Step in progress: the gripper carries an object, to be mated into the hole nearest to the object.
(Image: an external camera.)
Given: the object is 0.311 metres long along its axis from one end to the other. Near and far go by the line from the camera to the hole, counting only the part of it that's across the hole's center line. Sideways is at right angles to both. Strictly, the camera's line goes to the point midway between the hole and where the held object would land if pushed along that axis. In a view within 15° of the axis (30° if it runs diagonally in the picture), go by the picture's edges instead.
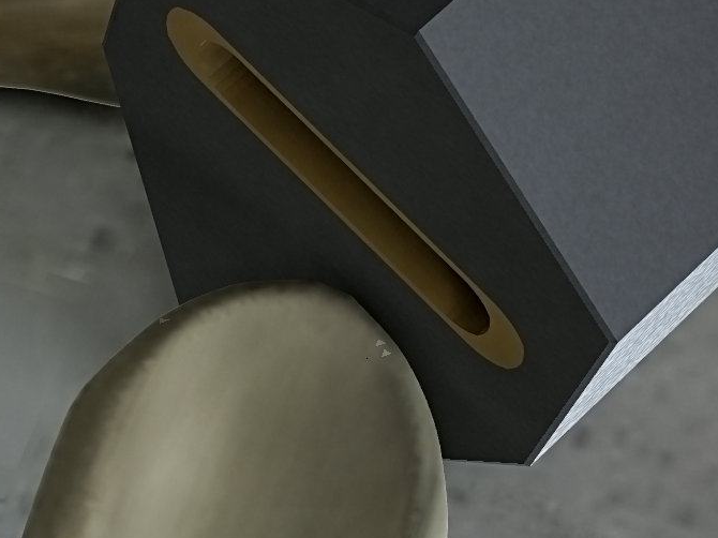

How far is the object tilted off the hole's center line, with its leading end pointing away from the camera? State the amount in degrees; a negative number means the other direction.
+13
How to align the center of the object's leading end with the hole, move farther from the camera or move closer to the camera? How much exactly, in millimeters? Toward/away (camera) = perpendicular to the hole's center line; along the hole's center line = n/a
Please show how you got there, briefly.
Leading end at (328, 291), hole at (342, 187)
Gap along the axis ≈ 3.1 mm
Pushed straight in, it lands at (343, 278)
Its miss has a component of 59.6 px farther from the camera
Scale that way ≈ 2.84 px/mm
Offset = 59.6 / 2.84 = 21.0 mm
Answer: Closer, 21.0 mm
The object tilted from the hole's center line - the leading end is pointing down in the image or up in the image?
Up
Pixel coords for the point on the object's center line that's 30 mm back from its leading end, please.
(261, 468)
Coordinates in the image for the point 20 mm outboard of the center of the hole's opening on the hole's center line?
(239, 279)
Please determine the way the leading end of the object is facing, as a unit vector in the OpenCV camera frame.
[0.31, -0.78, 0.54]
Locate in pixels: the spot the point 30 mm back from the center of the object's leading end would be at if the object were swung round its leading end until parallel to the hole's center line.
(177, 428)
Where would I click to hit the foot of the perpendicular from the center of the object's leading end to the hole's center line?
(326, 201)
